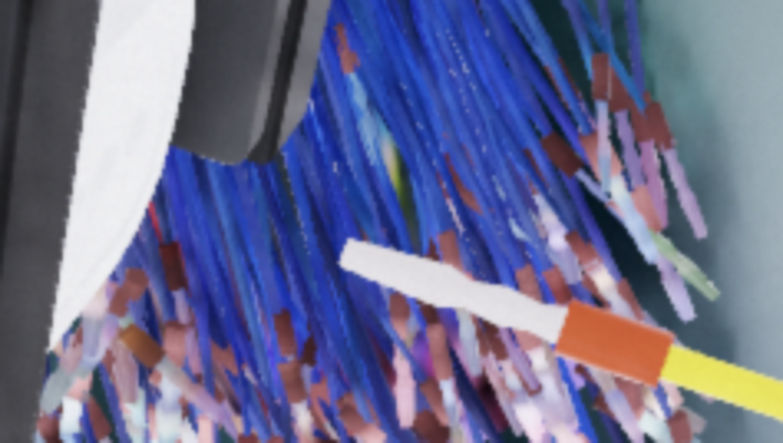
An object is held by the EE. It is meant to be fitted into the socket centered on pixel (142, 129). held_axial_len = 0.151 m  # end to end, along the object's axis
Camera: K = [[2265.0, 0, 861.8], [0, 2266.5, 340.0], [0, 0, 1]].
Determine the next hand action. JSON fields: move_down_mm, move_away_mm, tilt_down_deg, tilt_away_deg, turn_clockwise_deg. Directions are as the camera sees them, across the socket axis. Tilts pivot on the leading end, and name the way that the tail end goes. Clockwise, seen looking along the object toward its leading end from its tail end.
{"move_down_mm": -2.6, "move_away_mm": 3.1, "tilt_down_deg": 1, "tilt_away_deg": -1, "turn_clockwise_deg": 0}
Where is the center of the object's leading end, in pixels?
(344, 252)
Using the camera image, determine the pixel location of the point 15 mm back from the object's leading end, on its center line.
(617, 345)
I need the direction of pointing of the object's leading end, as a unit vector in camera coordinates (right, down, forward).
[-0.94, -0.32, -0.10]
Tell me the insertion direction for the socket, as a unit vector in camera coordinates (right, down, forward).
[-0.94, -0.33, -0.09]
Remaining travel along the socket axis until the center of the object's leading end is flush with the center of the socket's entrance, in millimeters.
12.6 mm
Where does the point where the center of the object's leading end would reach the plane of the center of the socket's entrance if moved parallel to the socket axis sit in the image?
(112, 171)
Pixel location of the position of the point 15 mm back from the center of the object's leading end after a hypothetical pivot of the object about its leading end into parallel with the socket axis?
(616, 347)
